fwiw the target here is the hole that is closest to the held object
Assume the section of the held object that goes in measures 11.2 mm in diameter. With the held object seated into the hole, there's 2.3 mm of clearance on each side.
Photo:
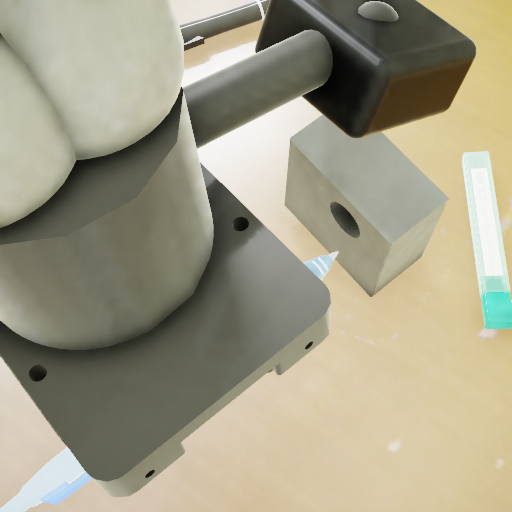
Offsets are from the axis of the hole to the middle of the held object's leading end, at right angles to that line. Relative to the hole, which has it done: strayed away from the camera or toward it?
away
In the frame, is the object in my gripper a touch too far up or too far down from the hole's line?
down
